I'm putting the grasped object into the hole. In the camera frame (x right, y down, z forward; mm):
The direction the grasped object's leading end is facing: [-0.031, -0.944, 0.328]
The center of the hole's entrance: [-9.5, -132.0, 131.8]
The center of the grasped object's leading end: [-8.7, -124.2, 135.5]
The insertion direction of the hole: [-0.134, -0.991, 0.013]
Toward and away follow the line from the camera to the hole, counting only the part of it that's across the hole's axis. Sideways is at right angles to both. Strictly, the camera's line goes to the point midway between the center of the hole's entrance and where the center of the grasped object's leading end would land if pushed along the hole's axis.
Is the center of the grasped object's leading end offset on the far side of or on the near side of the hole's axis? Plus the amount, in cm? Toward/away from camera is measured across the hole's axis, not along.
Far side, 0.37 cm
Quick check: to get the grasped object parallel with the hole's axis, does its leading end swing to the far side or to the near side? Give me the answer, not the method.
Near side
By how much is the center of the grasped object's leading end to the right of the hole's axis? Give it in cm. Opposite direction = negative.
-0.05
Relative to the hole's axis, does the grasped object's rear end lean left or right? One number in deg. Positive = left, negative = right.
4
